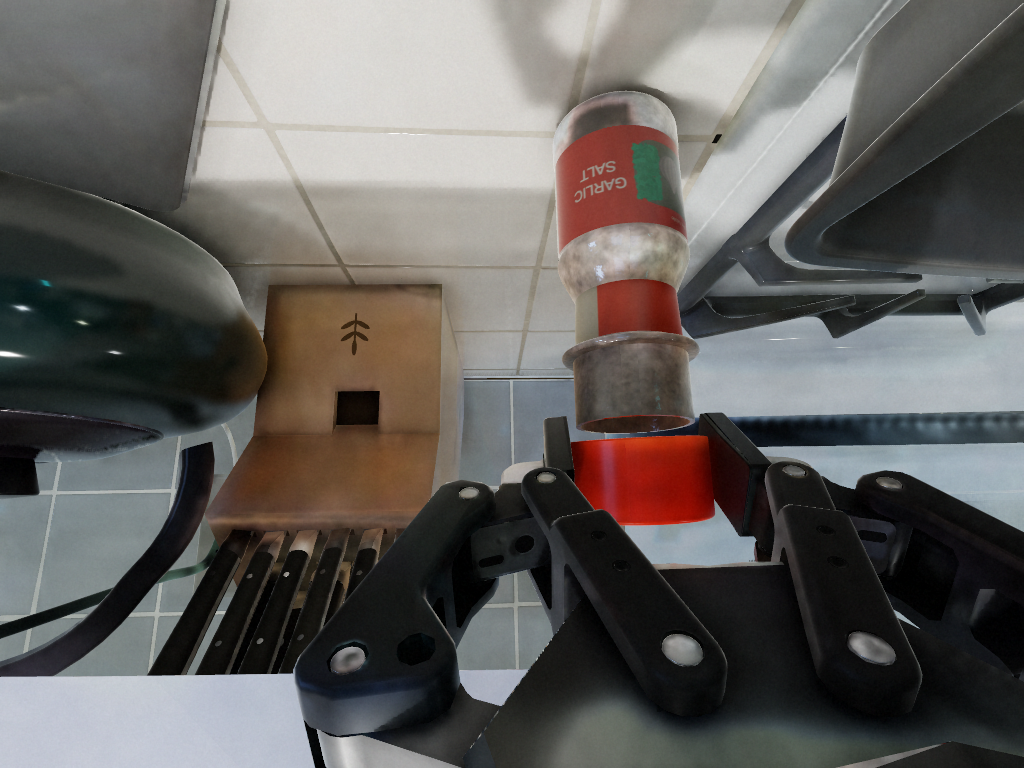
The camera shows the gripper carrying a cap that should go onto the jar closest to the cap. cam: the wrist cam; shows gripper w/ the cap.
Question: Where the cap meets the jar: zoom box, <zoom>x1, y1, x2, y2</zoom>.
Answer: <zoom>530, 360, 780, 610</zoom>
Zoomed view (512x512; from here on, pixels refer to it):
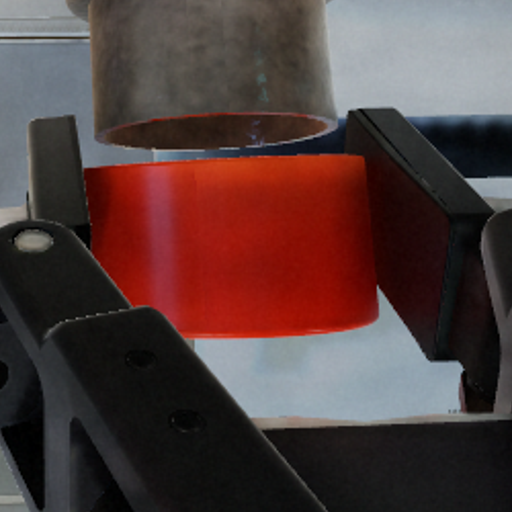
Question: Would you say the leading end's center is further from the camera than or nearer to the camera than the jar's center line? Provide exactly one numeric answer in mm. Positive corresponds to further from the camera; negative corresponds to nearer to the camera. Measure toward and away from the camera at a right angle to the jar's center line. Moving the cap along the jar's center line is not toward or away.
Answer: -5.9
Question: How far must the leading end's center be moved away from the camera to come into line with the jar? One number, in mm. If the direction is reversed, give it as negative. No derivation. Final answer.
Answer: 5.9
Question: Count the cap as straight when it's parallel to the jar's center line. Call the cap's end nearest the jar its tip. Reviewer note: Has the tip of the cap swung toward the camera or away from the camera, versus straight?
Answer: The tip has swung 5° toward the camera.
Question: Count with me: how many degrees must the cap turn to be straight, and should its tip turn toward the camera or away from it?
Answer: 5 degrees, away from the camera.
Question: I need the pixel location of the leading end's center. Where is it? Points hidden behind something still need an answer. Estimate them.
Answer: (215, 163)
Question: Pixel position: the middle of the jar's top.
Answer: (213, 133)
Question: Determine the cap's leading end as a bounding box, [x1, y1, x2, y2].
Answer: [75, 154, 364, 171]
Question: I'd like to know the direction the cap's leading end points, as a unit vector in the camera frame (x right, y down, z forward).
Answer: [-0.04, -0.99, 0.15]
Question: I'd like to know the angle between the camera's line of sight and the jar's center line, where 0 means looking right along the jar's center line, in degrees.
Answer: 81
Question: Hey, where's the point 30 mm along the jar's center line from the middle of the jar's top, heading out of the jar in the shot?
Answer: (227, 329)
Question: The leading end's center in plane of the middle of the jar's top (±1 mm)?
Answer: no
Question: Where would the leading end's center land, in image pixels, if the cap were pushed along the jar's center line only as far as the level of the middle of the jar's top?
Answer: (212, 127)
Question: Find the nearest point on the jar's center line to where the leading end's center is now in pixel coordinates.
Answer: (216, 168)
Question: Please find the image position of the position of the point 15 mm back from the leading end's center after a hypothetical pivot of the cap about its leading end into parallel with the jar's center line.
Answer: (222, 264)
